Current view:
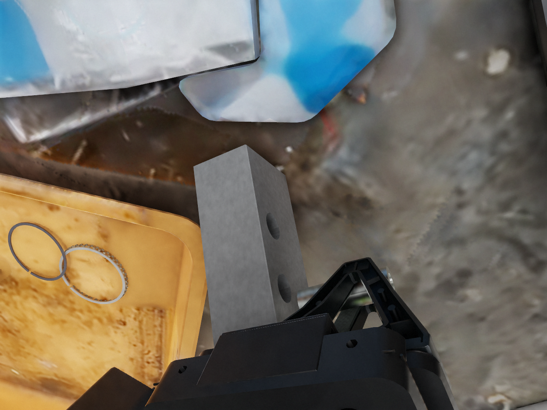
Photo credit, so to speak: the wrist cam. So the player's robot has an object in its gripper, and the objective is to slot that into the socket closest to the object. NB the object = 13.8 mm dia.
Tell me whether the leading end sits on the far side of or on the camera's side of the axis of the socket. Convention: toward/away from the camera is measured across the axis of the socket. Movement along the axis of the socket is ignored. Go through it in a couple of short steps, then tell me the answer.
Leading end at x=303, y=304, socket at x=284, y=288
Gap along the axis ≈ 8.1 mm
Pushed straight in, it lands at x=288, y=308
Its miss has a component of 1.6 px towards the camera
Scale that way ≈ 0.81 px/mm
Offset = 1.6 / 0.81 = 2.0 mm
=> Camera's side
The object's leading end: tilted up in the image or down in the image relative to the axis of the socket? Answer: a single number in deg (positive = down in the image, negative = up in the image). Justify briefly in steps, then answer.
Leading end at x=303, y=304
30 mm back along its center line: x=365, y=288
If it were straight, that would be at x=365, y=289
The difference has a component of 0.4 px up in the image
At about 2.33 px/mm, that's 0.4 / 2.33 = 0.2 mm
Its rear end leans asin(0.2 / 30) = 0° that way
=> 0
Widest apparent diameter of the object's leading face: 30 px
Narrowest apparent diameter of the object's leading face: 10 px
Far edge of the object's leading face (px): x=308, y=302
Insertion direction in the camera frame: [-0.88, 0.31, 0.36]
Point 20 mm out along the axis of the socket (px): x=322, y=277
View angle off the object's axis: 70°
